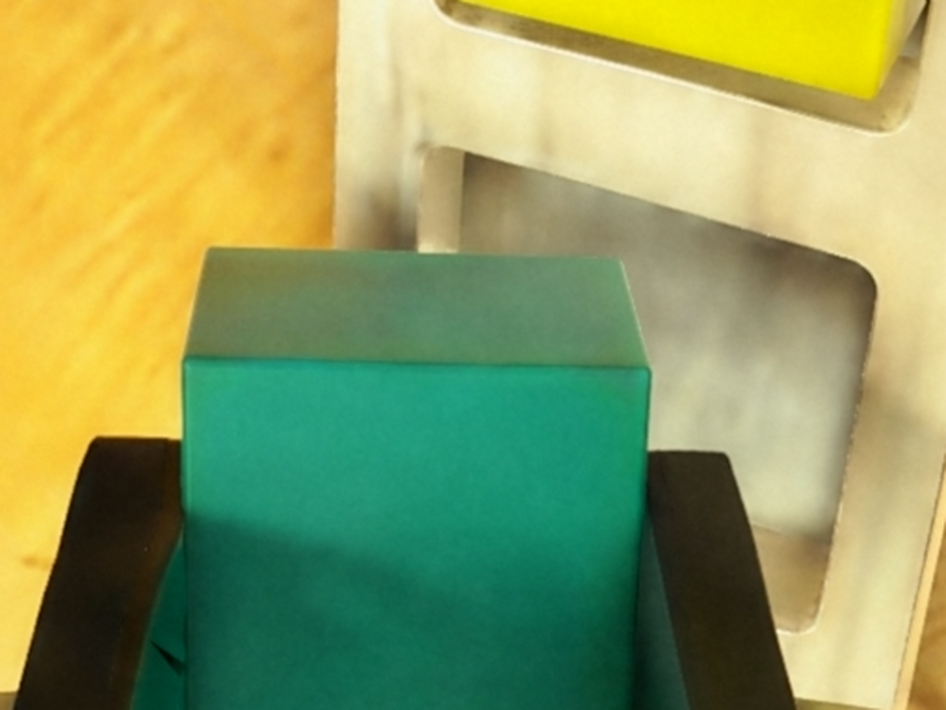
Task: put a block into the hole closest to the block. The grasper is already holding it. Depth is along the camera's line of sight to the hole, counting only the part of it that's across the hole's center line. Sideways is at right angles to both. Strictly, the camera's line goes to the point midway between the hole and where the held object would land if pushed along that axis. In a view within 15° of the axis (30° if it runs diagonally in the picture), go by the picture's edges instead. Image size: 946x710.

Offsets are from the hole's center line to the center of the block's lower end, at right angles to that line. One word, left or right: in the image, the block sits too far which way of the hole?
left
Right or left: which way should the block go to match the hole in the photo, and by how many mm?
Right, 12.2 mm
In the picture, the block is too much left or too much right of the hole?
Too much left
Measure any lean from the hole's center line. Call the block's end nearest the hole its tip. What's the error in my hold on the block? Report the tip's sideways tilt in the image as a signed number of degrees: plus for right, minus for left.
-15°
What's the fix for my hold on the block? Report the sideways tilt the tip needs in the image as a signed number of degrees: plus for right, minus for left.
15°
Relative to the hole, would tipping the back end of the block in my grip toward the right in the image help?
No
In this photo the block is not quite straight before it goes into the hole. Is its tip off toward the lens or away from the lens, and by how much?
Away from the lens, 25°
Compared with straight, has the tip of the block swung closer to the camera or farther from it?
farther
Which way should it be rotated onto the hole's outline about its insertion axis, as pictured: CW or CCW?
CW
